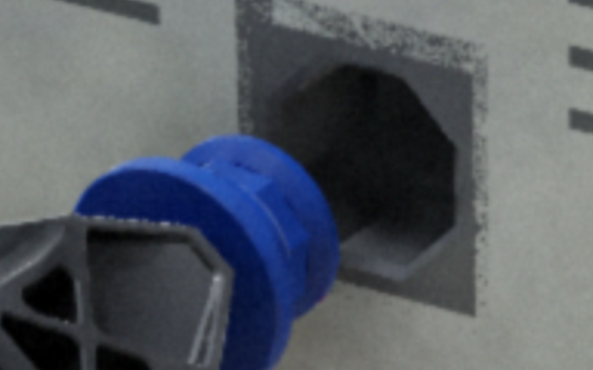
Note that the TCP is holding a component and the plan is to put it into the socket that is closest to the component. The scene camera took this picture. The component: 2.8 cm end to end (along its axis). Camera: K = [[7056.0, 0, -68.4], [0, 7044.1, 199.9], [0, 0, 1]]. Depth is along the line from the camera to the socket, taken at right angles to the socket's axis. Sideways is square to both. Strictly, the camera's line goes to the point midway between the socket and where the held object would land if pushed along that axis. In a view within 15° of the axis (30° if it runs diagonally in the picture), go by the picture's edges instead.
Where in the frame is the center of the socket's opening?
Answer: (363, 165)
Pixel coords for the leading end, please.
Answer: (267, 218)
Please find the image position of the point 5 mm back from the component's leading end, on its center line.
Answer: (236, 239)
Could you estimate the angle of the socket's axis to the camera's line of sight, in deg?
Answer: 41
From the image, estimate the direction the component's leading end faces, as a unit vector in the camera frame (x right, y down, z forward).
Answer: [0.59, -0.39, 0.71]
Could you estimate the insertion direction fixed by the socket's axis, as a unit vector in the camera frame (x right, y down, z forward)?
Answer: [0.60, -0.36, 0.72]
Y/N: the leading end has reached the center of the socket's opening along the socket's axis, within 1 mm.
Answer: No
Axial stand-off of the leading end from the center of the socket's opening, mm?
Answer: 7.6 mm
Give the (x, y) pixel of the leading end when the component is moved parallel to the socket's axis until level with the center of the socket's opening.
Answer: (315, 188)
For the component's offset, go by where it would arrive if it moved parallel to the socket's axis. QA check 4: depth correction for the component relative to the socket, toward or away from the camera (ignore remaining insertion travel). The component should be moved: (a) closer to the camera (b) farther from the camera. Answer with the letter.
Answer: a
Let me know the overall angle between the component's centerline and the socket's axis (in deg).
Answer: 2
